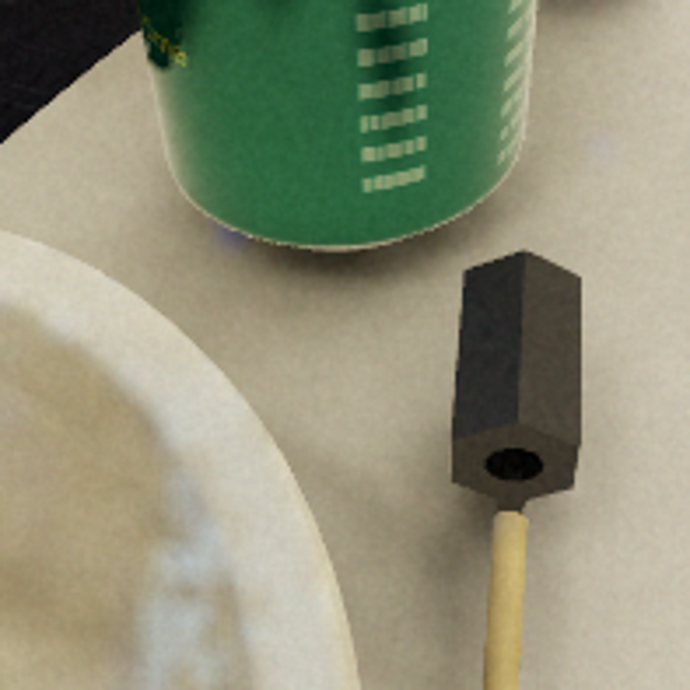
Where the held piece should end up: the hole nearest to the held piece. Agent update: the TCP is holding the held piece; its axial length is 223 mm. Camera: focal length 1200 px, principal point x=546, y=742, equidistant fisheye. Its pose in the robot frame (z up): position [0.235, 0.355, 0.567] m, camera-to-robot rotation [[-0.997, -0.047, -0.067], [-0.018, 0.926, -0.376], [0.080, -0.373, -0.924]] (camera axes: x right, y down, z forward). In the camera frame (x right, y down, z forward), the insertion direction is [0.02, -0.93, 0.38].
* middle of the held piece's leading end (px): x=510, y=518
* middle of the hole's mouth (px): x=514, y=465
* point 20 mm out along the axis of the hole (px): x=509, y=596
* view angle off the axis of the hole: 55°
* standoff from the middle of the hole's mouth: 6 mm
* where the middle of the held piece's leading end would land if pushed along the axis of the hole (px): x=511, y=479

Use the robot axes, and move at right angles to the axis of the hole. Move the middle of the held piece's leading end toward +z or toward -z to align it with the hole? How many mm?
3 mm +z

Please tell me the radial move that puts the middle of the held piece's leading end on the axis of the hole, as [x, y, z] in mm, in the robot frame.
[-0.1, 0.0, 3.5]

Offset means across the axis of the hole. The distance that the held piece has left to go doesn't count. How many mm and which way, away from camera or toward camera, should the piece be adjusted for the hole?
3 mm toward the camera.

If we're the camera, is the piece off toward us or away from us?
away from us

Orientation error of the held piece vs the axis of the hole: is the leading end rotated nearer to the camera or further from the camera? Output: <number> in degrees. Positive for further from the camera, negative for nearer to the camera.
0

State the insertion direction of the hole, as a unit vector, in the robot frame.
[0.00, -1.00, 0.00]
